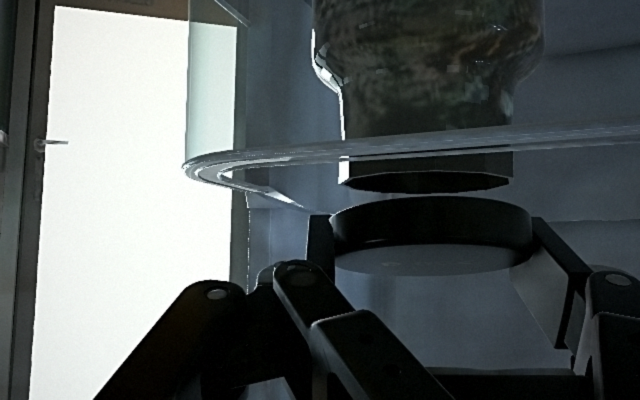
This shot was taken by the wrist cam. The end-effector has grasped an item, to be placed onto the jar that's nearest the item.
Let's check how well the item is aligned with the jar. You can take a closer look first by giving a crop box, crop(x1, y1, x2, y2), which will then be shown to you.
crop(240, 50, 580, 390)
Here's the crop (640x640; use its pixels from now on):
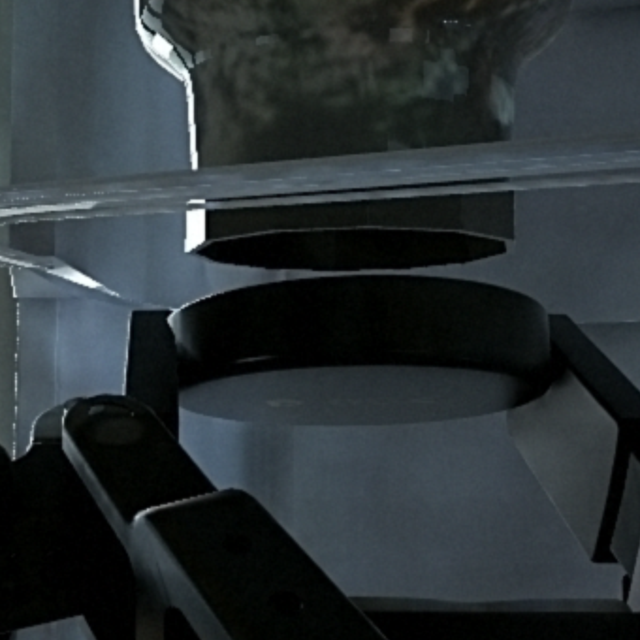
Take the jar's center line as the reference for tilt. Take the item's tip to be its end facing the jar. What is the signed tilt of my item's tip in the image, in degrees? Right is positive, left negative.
-2°
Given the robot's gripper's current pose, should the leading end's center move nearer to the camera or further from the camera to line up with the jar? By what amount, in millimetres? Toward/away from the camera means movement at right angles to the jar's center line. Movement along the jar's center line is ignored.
Can't tell exactly from this view: probably between 3.0 mm nearer and 7.0 mm further. I'd look again from closer, or from another side.
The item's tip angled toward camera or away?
away
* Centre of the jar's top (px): (348, 254)
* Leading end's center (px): (349, 325)
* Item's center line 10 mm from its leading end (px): (351, 388)
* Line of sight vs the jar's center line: 82 deg
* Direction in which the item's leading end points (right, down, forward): [0.01, -0.96, 0.28]
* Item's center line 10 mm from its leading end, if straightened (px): (348, 389)
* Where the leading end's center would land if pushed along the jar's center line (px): (349, 252)
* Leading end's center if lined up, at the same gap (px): (348, 326)
